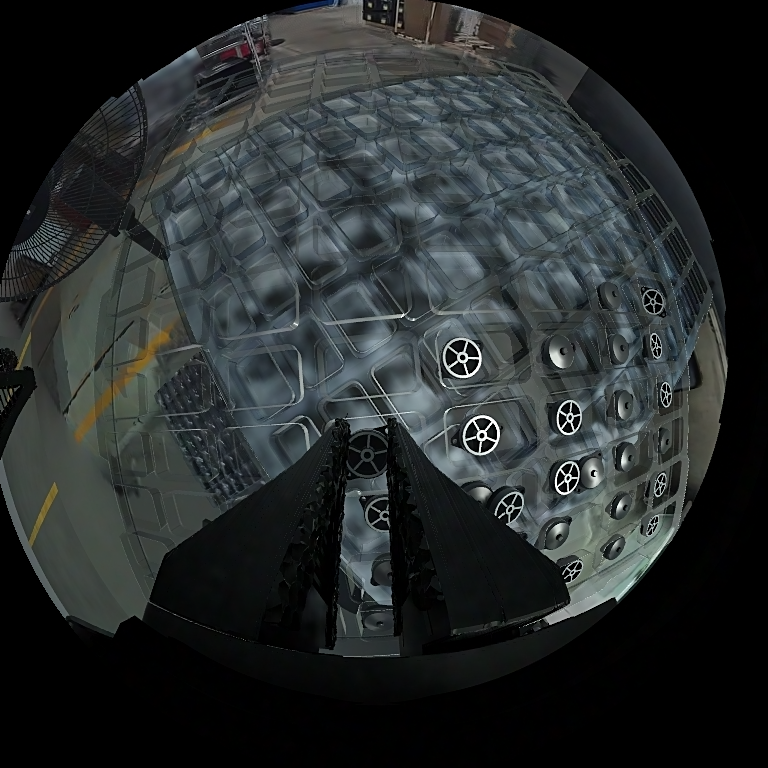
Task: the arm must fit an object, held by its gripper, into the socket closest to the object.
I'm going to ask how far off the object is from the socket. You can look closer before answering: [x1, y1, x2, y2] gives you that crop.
[240, 330, 500, 590]
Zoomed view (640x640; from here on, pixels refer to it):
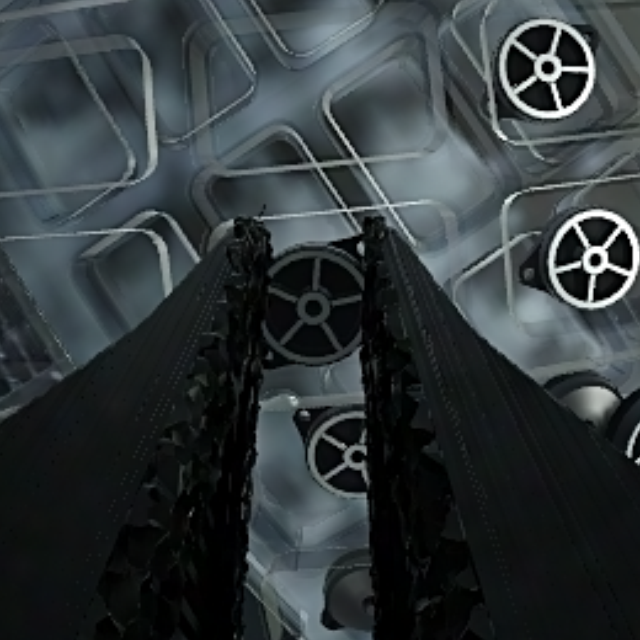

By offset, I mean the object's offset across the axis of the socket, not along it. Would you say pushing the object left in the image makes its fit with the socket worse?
Yes

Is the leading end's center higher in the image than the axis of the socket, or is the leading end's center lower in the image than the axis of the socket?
lower

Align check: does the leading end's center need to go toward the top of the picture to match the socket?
yes

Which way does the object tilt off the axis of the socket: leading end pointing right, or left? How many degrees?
0.0°
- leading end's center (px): [315, 300]
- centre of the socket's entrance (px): [337, 290]
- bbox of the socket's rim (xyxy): [201, 195, 472, 377]
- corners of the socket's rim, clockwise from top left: [201, 221], [458, 195], [472, 352], [220, 377]
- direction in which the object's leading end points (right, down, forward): [-0.02, 0.08, 1.00]

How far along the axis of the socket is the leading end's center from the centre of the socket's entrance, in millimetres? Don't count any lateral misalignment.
Can't tell exactly when looking along the axis: probably 0 to 9 mm. A side view would settle it.
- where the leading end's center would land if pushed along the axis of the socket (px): [315, 297]
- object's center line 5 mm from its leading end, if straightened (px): [313, 307]
